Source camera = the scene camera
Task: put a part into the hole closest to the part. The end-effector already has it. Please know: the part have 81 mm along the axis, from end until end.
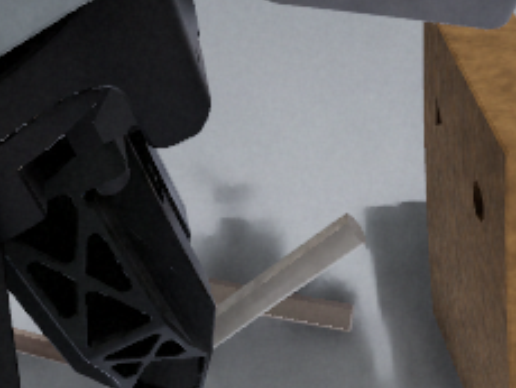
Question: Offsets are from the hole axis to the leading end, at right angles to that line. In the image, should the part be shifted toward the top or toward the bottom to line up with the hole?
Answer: Toward the top
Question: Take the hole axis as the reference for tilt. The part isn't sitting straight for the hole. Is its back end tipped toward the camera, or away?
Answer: Away
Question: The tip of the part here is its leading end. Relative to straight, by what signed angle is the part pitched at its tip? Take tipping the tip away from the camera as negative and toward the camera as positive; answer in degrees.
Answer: +20°
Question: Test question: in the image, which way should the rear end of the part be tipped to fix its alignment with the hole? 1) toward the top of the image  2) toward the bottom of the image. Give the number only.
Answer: 1
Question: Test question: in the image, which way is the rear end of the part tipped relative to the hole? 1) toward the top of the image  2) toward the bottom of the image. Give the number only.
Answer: 2
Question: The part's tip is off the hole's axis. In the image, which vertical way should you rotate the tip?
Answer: Down
